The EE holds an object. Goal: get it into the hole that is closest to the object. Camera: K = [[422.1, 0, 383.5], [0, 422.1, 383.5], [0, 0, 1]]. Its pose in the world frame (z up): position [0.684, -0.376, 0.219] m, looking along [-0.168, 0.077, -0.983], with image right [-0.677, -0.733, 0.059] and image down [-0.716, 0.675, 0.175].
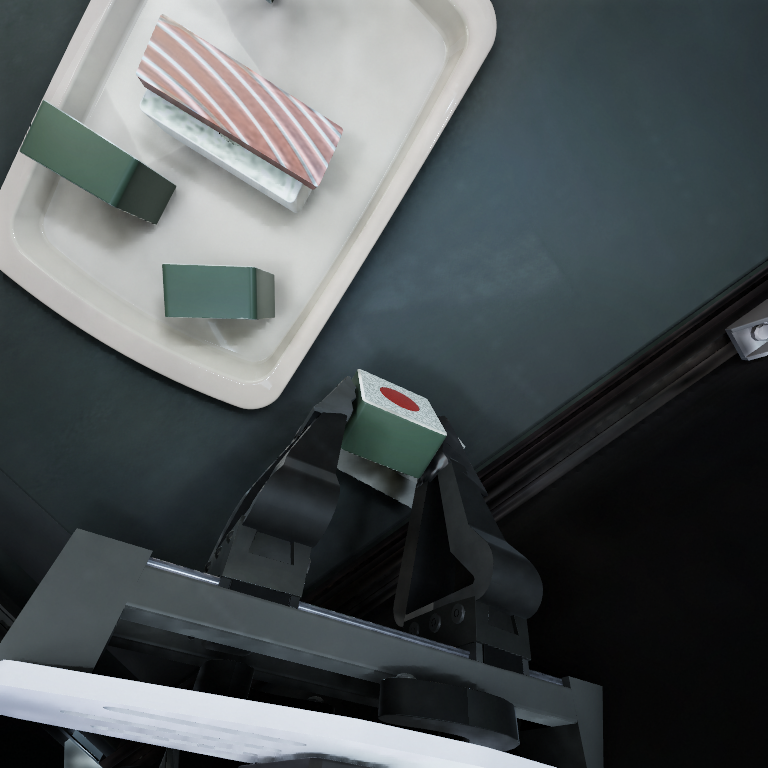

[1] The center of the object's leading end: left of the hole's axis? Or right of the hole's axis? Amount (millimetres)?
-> Left, 0.8 mm
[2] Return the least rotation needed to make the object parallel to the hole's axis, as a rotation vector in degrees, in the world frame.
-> [6, 12, 0]
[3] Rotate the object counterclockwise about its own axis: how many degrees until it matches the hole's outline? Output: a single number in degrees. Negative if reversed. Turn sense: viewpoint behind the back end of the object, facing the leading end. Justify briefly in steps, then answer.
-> Across its leading end, its midline runs from [347, 386] to [417, 416]
Matched to the hole, that would run from [348, 383] to [415, 418]
So it's rolled about 4° counterclockwise
=> -4
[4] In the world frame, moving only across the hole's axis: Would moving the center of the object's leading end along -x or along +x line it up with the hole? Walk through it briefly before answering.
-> Move right ≈ 0.8 mm, along [-0.46, -0.89, 0.00]
Move farther from the camera ≈ 25.3 mm, along [-0.89, 0.46, 0.00]
x: 0.8 × -0.46 + 25.3 × -0.89 = -22.9 mm
=> -x
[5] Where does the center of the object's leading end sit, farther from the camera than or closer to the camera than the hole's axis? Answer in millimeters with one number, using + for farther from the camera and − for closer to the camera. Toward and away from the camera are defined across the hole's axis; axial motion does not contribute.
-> -25.3
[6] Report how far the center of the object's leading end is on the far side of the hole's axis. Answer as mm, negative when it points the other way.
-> -25.3
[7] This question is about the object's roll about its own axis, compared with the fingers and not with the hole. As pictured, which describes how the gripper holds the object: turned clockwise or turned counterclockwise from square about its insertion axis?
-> It's held turned counterclockwise from square.
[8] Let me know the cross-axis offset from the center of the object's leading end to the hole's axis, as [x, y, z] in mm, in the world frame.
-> [-22.8, 11.0, 0.0]
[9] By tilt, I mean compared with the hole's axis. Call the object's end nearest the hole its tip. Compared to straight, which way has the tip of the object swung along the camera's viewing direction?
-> Toward the camera
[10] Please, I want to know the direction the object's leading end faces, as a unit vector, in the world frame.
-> [0.20, -0.10, -0.97]
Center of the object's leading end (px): [383, 401]
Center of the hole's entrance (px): [397, 447]
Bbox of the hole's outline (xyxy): [351, 408, 443, 485]
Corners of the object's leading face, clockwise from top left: [357, 366], [427, 398], [406, 433], [337, 404]
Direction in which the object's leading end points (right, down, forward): [-0.12, -0.38, 0.92]
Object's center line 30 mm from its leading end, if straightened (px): [387, 418]
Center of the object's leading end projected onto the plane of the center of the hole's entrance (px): [382, 398]
